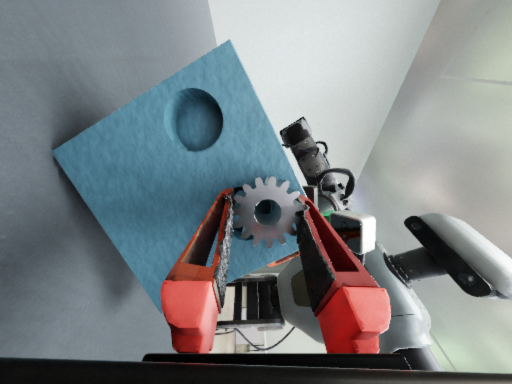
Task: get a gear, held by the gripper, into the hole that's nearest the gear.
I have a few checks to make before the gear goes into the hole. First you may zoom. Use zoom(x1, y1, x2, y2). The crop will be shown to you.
zoom(190, 120, 370, 300)
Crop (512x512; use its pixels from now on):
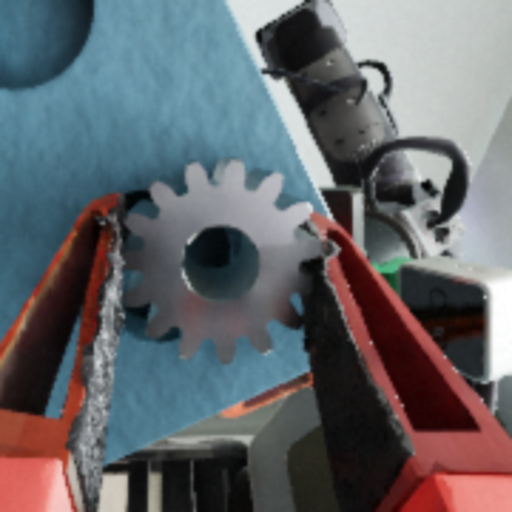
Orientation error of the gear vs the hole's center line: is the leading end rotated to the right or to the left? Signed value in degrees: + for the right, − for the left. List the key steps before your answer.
Leading end at [212, 239]
20 mm back along its center line: [218, 257]
If it were straight, that would be at [215, 260]
The difference has a component of 3.2 px to the right
At about 4.73 px/mm, that's 3.2 / 4.73 = 0.7 mm
Its back end leans asin(0.7 / 20) = 2° that way, so its leading end points to the left
=> -2
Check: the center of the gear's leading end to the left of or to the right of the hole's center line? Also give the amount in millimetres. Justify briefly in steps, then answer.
Leading end at [212, 239], hole at [155, 267]
Gap along the axis ≈ 3.6 mm
Pushed straight in, it lands at [212, 236]
Its miss has a component of 57.2 px to the right
Scale that way ≈ 3.71 px/mm
Offset = 57.2 / 3.71 = 15.4 mm
=> Right, 15.4 mm
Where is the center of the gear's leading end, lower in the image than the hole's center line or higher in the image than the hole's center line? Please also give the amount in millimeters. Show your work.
Leading end at [212, 239], hole at [155, 267]
Gap along the axis ≈ 3.6 mm
Pushed straight in, it lands at [212, 236]
Its miss has a component of 31.7 px toward the top of the picture
Scale that way ≈ 3.62 px/mm
Offset = 31.7 / 3.62 = 8.8 mm
=> Higher, 8.8 mm
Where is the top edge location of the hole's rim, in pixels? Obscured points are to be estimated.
[154, 188]
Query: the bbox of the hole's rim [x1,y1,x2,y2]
[76, 188, 234, 341]
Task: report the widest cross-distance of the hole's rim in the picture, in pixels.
158 px
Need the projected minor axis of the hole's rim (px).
152 px
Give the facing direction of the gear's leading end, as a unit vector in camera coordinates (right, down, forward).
[-0.01, -0.11, 0.99]
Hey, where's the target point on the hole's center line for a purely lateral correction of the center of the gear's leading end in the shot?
[153, 271]
